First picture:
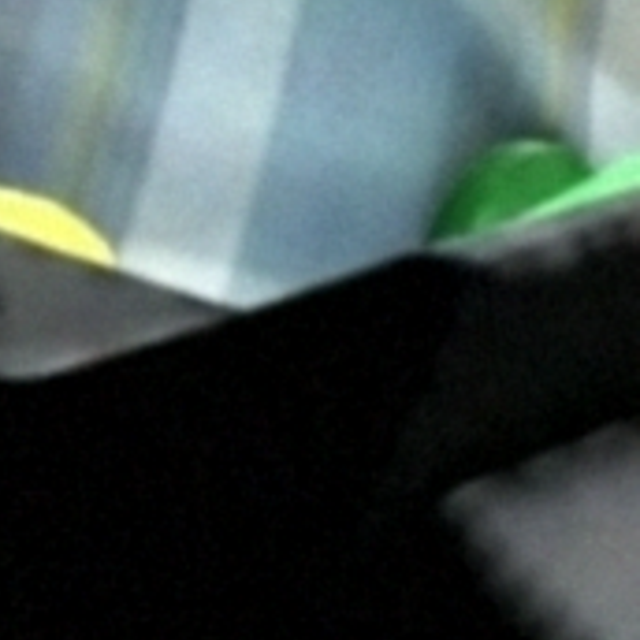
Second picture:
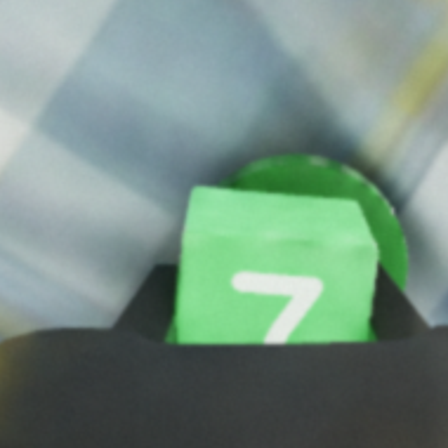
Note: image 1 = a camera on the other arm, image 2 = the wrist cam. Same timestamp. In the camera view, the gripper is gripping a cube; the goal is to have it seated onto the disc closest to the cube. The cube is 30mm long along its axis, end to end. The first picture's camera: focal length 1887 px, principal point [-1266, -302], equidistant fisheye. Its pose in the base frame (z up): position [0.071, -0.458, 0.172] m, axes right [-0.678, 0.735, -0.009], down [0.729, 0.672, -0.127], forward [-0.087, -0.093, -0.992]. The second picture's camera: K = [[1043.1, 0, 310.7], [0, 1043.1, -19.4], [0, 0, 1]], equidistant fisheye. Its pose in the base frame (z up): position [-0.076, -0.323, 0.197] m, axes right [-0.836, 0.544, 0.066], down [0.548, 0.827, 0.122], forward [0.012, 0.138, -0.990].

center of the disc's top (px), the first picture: [535, 315]
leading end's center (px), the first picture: [578, 305]
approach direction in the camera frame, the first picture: [0.01, 0.13, 0.99]
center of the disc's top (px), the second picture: [296, 271]
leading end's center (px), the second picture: [268, 271]
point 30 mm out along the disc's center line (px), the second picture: [306, 340]
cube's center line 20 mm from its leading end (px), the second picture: [271, 309]
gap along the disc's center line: 12.4 mm
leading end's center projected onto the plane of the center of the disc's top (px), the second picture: [266, 246]
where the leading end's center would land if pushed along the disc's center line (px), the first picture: [509, 294]

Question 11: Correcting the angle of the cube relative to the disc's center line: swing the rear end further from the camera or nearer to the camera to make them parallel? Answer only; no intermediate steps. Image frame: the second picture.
further

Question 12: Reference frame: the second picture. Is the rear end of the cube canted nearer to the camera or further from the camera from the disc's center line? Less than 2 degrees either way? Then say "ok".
nearer

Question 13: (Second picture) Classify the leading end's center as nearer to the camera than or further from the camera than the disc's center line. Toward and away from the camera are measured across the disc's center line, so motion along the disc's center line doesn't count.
nearer

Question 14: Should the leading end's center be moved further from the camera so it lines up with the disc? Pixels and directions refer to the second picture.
yes

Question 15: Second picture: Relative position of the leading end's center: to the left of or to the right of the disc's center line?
left

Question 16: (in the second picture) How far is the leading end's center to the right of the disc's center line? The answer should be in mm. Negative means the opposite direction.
-5.4

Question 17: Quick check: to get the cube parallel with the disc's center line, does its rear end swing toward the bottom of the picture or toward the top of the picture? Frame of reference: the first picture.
down

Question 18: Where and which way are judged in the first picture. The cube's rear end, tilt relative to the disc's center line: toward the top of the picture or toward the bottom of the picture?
up

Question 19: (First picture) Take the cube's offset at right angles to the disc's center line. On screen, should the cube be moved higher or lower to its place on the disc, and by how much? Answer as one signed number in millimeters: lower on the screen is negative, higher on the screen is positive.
-2.0 mm

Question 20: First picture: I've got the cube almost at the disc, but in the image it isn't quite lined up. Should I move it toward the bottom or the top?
bottom
